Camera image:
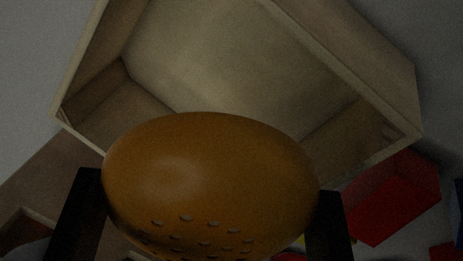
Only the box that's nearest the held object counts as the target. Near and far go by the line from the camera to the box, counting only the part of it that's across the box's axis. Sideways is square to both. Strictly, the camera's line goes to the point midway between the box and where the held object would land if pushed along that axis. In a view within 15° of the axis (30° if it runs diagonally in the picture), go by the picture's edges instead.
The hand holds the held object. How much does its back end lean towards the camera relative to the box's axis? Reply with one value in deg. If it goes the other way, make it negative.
0
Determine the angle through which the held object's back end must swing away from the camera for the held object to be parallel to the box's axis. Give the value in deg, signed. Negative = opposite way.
0
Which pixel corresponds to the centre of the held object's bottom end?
(210, 188)
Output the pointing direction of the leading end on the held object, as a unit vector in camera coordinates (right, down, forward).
[0.04, -0.71, 0.70]
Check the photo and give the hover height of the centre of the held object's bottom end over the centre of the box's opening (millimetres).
44
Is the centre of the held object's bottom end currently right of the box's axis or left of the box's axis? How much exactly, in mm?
16 mm right
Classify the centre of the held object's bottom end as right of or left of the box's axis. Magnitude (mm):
16 mm right
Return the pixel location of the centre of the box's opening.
(200, 123)
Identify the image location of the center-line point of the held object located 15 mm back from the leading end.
(207, 227)
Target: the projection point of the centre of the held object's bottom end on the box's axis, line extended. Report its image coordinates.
(157, 193)
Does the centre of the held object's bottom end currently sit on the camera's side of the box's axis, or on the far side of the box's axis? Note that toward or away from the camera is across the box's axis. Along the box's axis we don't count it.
Camera's side
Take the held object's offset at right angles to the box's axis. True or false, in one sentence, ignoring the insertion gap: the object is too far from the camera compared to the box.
False, it is not too far from the camera.
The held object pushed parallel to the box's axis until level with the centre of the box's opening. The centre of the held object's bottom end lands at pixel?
(245, 115)
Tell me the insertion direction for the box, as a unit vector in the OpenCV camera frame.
[0.30, -0.60, 0.74]
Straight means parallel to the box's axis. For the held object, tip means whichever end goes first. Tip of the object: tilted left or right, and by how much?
Left by 17°
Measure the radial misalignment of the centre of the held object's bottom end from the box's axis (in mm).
23
